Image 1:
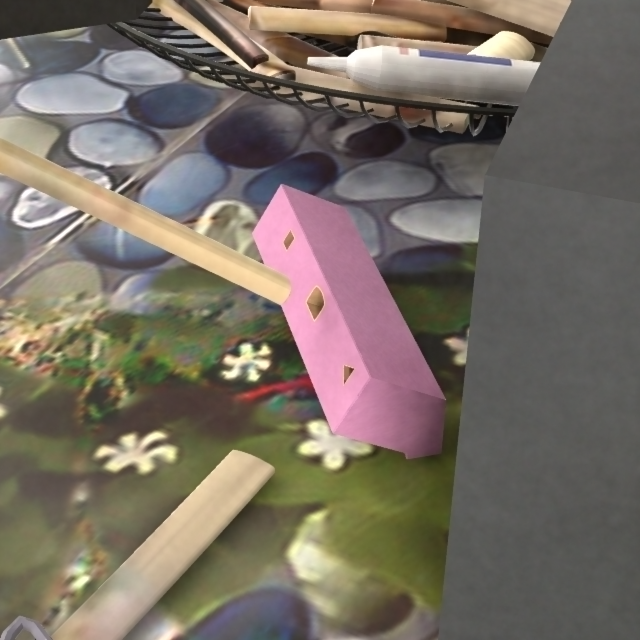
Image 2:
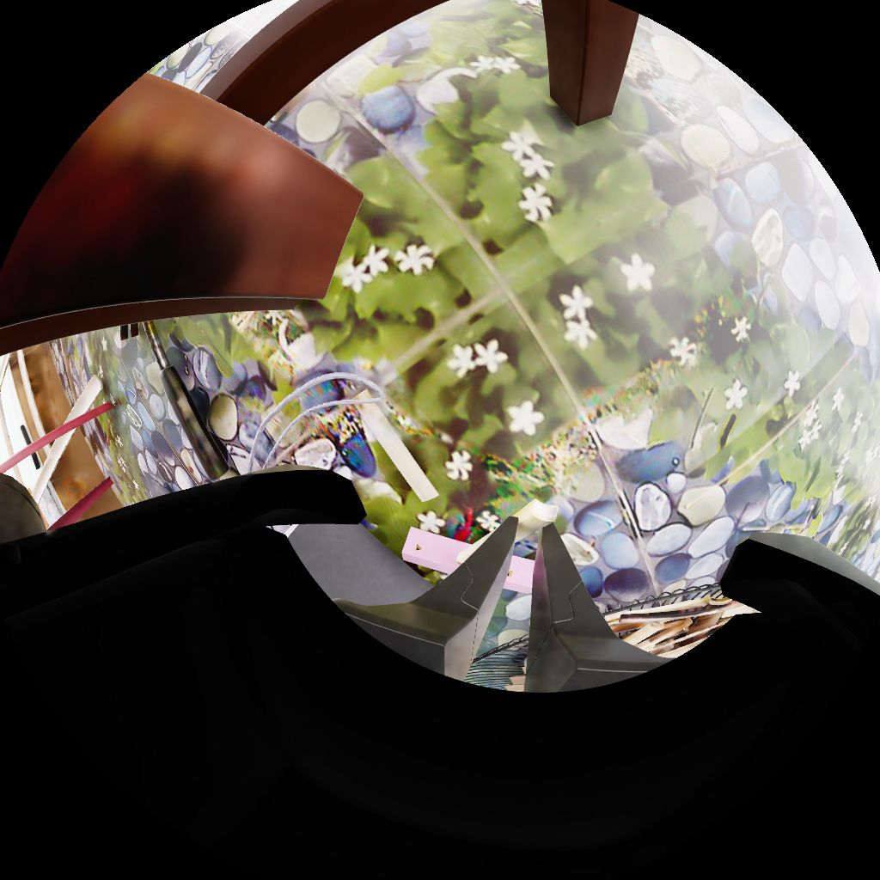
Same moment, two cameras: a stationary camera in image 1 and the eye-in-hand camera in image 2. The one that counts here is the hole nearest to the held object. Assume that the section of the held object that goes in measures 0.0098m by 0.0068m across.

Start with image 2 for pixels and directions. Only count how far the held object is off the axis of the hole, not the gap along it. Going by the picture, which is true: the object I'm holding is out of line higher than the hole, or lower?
lower

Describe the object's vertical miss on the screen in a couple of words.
Too far down

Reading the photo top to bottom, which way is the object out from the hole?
Toward the bottom

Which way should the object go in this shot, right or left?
It should go right.

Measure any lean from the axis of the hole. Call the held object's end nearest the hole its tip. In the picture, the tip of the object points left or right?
left

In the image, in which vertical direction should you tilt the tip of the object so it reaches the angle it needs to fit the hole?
Down

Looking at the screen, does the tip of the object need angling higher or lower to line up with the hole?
Lower

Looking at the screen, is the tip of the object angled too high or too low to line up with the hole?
Too high
